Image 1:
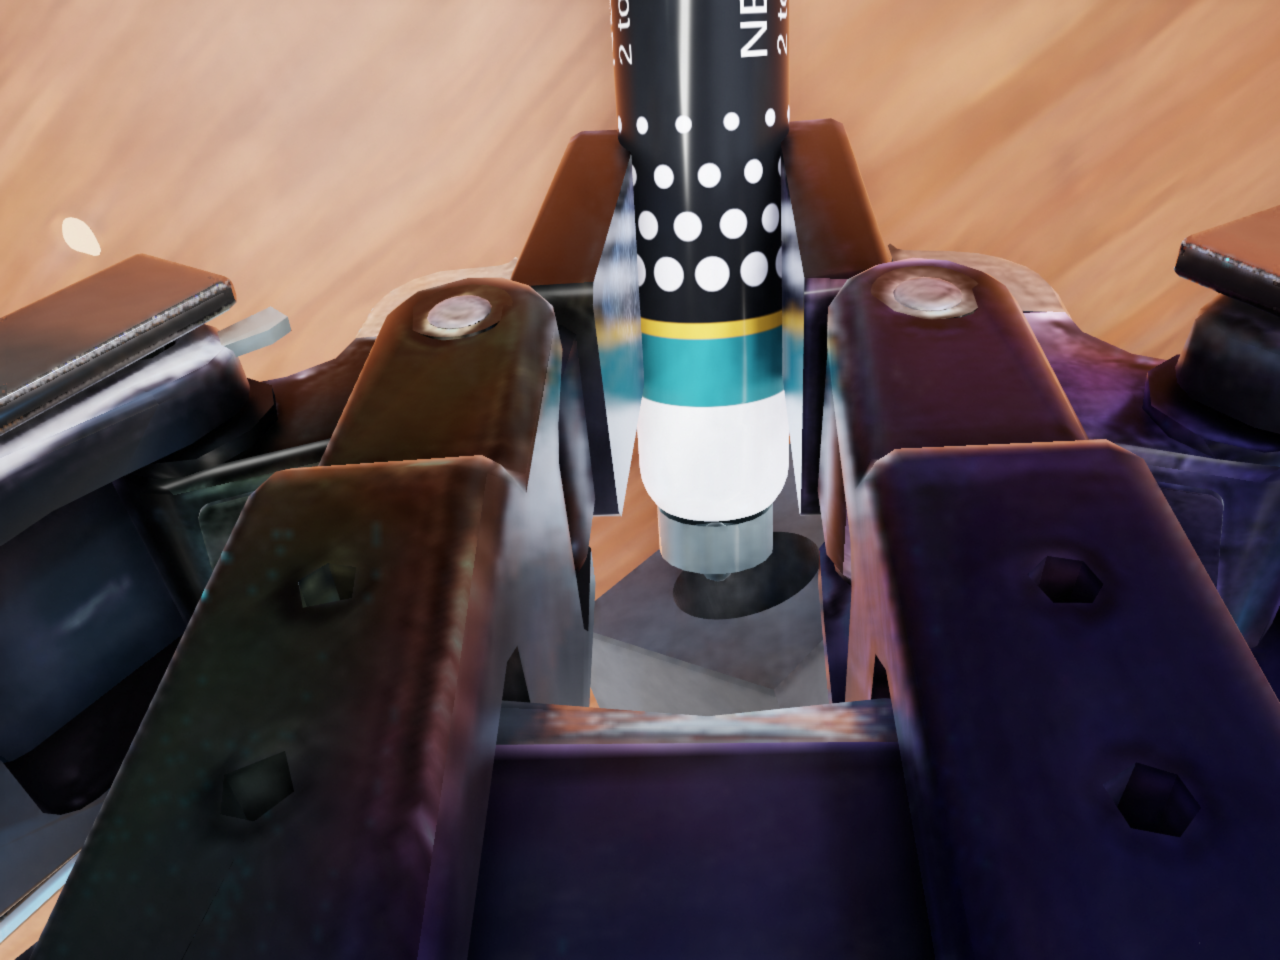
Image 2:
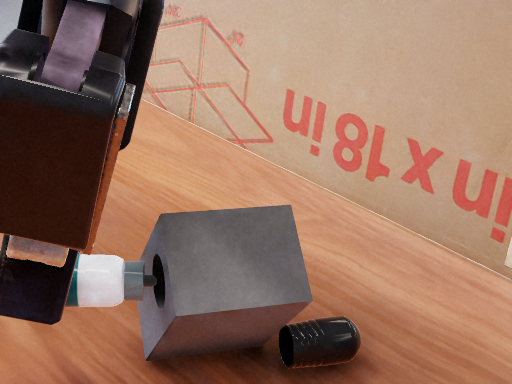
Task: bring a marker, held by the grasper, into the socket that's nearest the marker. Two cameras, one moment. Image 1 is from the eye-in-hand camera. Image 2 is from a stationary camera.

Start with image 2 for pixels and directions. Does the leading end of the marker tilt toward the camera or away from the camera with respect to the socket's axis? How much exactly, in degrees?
Toward, 14 deg
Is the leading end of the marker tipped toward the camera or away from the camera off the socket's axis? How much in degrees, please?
Toward, 14 deg
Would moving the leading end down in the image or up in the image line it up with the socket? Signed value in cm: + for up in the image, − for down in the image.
-0.03
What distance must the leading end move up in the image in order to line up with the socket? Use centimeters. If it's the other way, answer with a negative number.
-0.03
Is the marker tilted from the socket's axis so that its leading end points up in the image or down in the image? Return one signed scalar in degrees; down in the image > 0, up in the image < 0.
6
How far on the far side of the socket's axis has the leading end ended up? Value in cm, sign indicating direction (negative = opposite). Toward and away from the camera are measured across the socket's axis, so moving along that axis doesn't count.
-0.38
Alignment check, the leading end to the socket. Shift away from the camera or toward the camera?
Away
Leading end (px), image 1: [717, 579]
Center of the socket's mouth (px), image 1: [745, 573]
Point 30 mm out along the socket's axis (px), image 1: [666, 342]
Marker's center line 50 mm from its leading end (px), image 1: [702, 129]
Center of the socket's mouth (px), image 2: [158, 281]
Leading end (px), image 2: [156, 280]
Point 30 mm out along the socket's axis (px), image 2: [65, 290]
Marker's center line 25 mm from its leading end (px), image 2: [78, 280]
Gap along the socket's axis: 0.14 cm
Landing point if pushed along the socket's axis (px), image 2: [161, 280]
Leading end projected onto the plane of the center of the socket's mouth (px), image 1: [720, 589]
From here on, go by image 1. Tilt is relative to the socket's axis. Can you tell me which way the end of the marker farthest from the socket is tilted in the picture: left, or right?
Right
